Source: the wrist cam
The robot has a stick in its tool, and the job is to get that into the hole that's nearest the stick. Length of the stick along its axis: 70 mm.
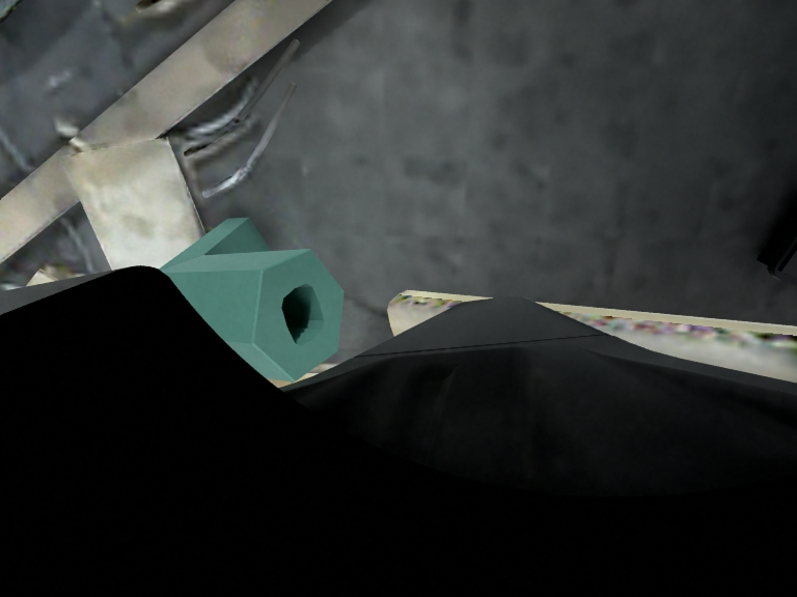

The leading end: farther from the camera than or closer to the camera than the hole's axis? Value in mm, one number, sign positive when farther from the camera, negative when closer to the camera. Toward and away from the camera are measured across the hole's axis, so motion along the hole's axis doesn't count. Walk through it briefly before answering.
Leading end at [399, 316], hole at [303, 314]
Gap along the axis ≈ 21.3 mm
Pushed straight in, it lands at [326, 313]
Its miss has a component of 22.9 px farther from the camera
Scale that way ≈ 2.96 px/mm
Offset = 22.9 / 2.96 = 7.7 mm
=> 7.7
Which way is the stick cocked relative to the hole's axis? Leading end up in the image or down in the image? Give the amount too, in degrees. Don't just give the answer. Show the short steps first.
Leading end at [399, 316]
50 mm back along its center line: [643, 351]
If it were straight, that would be at [655, 325]
The difference has a component of 25.1 px down in the image
At about 6.42 px/mm, that's 25.1 / 6.42 = 3.9 mm
Its tail end leans asin(3.9 / 50) = 4° that way, so its leading end points up in the image
=> Up, 4°
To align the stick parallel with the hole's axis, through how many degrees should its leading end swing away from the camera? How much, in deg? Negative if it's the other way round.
-8
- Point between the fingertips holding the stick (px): [505, 344]
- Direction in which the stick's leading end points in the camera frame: [-0.73, -0.08, 0.68]
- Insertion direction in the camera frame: [-0.83, -0.01, 0.56]
